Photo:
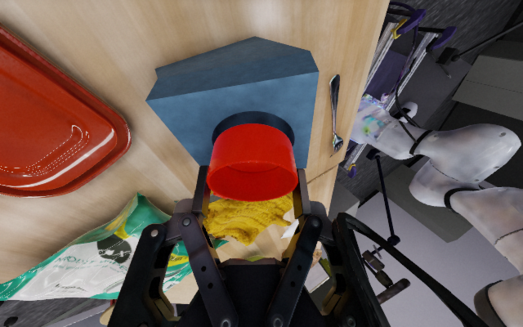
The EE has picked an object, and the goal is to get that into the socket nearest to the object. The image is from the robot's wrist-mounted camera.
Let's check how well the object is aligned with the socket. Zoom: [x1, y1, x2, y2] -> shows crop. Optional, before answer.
[180, 70, 330, 220]
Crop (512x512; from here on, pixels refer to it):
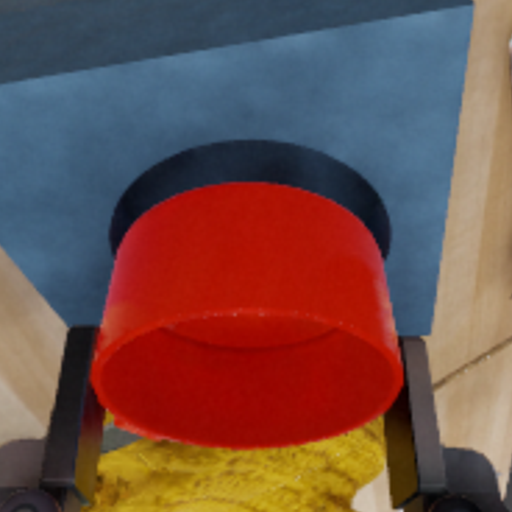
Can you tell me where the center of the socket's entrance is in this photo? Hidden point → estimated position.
(252, 253)
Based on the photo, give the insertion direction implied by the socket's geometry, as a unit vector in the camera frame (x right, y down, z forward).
[-0.04, -0.83, 0.56]
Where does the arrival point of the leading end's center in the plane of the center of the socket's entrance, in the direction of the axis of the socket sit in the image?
(250, 263)
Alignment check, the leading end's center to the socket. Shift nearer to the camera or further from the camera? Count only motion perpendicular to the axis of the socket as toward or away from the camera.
nearer
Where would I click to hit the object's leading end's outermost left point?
(120, 275)
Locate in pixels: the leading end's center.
(250, 275)
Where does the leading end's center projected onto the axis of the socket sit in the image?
(252, 266)
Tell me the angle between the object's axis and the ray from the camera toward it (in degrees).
53
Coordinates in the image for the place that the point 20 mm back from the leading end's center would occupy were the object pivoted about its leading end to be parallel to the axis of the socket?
(251, 338)
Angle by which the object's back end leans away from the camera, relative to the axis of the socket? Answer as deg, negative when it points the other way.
1
